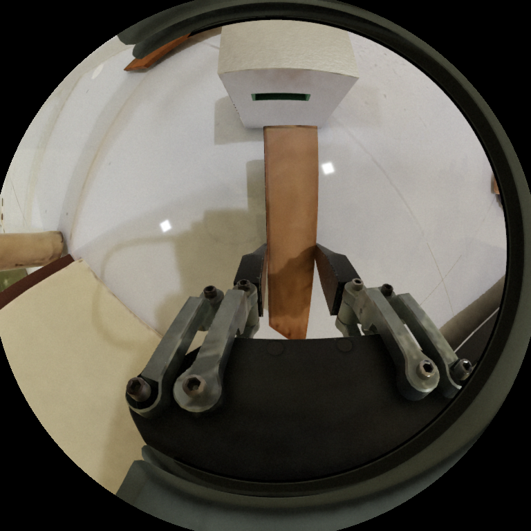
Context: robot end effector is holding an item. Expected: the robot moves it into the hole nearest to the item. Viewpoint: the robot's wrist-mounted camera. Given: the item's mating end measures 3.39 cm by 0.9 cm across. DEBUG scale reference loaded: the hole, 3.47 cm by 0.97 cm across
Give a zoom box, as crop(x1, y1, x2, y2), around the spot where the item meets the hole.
crop(120, 60, 410, 350)
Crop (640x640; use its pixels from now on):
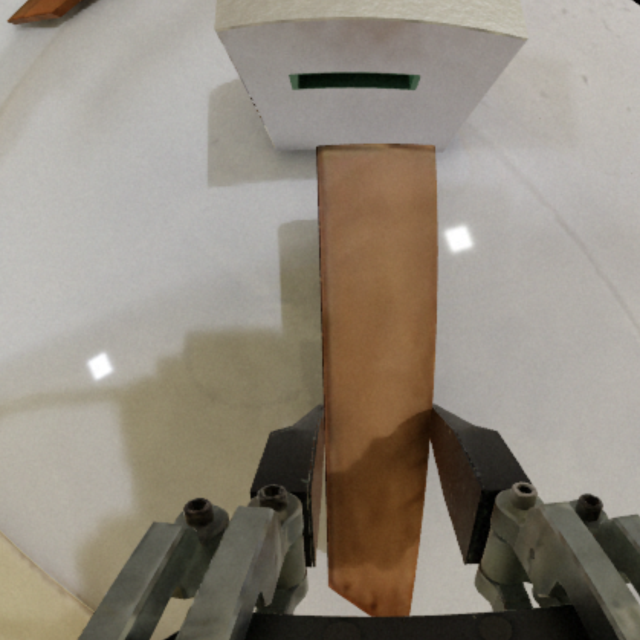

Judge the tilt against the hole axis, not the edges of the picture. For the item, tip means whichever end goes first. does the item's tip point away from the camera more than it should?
no

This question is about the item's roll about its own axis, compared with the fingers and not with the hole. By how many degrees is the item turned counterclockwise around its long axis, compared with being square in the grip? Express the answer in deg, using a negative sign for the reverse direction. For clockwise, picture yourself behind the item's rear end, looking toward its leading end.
-2

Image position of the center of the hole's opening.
[354, 80]

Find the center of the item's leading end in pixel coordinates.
[375, 145]

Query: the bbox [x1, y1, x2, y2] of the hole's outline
[295, 74, 414, 89]

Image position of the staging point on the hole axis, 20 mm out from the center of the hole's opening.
[356, 134]

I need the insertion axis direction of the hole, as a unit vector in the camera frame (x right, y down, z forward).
[-0.02, -0.93, -0.36]

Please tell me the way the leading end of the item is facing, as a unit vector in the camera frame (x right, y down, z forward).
[-0.03, -0.91, -0.41]

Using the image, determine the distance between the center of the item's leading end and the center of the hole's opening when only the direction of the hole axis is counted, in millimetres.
24.0

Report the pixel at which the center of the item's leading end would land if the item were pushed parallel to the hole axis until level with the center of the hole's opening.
[372, 79]

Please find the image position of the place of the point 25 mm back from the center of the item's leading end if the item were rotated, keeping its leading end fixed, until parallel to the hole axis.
[377, 224]

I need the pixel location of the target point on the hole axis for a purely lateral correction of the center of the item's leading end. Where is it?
[357, 146]
